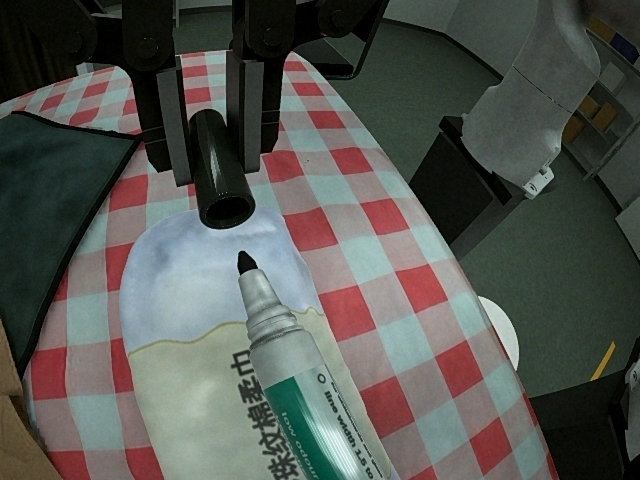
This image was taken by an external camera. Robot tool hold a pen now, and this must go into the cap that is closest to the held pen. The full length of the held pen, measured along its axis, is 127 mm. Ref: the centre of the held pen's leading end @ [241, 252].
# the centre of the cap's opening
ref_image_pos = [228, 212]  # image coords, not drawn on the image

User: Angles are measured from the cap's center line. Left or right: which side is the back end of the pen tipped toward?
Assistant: Right
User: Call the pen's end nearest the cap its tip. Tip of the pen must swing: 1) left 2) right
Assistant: 2
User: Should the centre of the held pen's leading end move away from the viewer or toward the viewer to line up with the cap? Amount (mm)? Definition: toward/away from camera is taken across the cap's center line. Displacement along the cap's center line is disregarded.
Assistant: toward, 3.2 mm
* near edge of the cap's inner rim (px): [224, 198]
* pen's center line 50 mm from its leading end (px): [322, 434]
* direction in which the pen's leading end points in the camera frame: [-0.43, -0.79, 0.43]
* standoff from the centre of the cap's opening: 11.5 mm
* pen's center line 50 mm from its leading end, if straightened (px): [311, 438]
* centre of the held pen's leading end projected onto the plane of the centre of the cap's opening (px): [231, 218]
